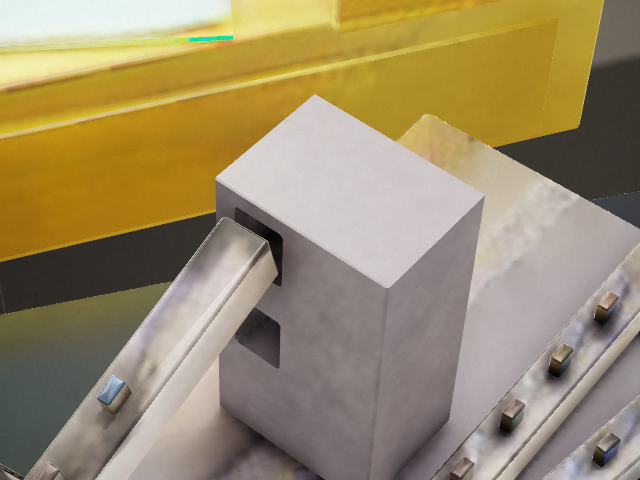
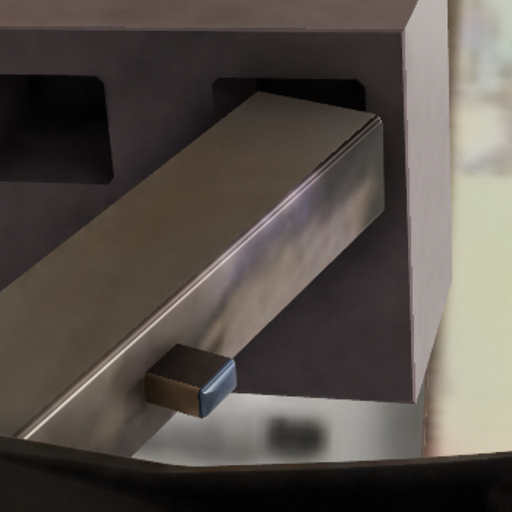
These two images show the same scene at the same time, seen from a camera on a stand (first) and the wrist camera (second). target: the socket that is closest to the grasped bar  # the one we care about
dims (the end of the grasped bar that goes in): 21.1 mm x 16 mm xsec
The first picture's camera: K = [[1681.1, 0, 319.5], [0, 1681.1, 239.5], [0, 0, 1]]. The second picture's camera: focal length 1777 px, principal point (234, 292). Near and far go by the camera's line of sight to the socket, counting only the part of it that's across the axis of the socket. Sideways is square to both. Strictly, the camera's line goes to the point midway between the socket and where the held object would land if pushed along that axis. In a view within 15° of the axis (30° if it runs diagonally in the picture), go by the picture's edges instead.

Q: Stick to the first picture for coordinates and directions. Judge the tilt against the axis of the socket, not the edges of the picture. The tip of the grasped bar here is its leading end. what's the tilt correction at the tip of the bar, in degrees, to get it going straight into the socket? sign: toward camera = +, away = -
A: -14°

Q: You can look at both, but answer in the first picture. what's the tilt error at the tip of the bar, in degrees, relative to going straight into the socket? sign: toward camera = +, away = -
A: +14°

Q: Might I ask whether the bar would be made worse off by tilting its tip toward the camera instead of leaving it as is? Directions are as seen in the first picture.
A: Yes

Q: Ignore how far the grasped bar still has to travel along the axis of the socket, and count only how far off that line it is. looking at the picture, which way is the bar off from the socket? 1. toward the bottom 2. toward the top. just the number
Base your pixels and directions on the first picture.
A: 2

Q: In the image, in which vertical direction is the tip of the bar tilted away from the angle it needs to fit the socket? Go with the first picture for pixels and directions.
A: Up

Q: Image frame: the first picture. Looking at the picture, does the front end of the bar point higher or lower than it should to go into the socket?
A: higher

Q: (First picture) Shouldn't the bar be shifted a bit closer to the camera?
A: No

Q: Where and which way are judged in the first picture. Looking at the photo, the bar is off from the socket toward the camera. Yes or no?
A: Yes

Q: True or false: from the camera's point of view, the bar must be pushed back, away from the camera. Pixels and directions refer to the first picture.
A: True
